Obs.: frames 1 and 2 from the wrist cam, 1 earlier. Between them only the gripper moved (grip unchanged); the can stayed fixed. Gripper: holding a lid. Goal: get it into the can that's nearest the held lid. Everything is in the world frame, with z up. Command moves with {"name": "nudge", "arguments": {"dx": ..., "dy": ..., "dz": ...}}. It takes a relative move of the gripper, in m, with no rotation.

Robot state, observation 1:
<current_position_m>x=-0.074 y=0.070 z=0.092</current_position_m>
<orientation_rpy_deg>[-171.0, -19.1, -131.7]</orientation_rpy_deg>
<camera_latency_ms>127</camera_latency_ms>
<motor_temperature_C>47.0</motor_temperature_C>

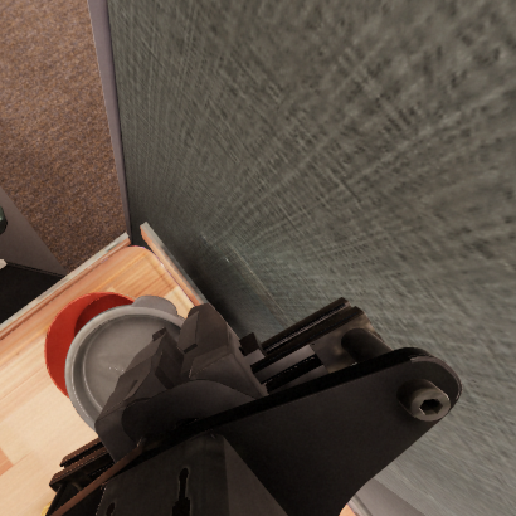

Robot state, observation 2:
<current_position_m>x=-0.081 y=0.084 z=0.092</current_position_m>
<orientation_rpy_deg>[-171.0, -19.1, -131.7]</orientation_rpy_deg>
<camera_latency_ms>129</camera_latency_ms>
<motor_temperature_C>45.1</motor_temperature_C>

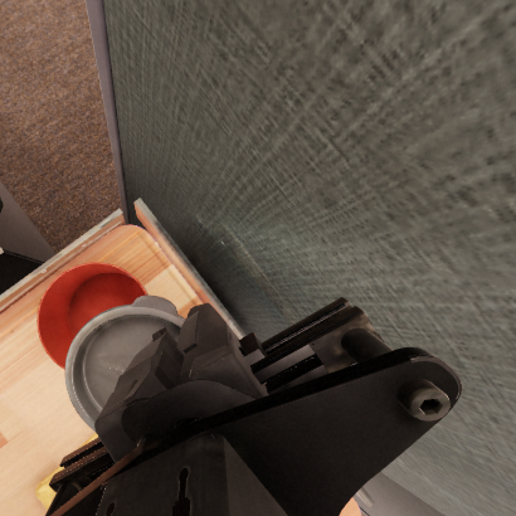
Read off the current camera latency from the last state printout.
129 ms
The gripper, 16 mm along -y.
{"name": "nudge", "arguments": {"dx": 0.000, "dy": -0.016, "dz": 0.000}}
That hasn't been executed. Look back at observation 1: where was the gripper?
x=-0.074 y=0.070 z=0.092
